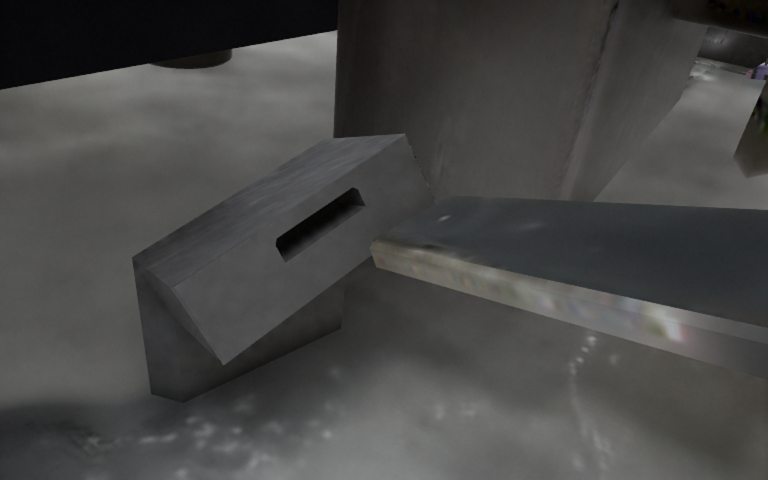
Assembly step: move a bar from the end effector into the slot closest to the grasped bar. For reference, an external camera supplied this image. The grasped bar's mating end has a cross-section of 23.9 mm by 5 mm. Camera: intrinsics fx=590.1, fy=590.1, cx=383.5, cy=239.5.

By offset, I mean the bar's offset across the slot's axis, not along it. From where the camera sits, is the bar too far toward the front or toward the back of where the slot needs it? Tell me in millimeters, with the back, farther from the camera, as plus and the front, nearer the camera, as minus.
+6 mm
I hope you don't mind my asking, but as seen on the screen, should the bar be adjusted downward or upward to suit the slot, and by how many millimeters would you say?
Downward, 2 mm
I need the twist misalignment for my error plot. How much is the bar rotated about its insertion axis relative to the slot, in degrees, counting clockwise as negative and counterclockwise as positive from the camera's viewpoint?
-7°
